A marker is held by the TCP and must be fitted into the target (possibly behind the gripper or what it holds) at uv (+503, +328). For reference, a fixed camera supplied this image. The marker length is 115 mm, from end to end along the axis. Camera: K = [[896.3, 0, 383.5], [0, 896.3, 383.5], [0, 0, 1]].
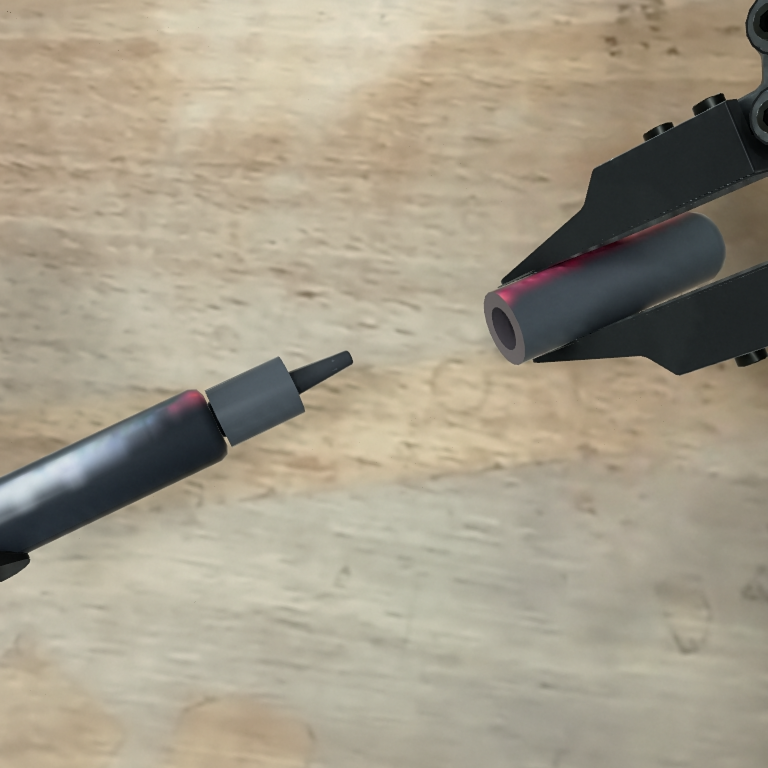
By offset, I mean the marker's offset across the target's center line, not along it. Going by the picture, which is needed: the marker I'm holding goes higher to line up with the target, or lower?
lower

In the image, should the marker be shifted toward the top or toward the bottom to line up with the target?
Toward the bottom

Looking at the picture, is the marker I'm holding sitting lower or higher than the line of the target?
higher

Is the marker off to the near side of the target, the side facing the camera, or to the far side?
far

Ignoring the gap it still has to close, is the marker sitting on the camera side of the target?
No

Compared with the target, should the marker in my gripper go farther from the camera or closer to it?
It should go closer to the camera.

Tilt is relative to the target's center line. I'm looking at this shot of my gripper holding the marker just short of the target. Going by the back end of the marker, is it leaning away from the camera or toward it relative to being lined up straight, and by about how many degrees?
Away from the camera, 4°

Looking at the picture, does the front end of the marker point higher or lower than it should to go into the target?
higher

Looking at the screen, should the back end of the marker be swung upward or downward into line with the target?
upward

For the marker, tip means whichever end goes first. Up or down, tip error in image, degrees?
Up 3°
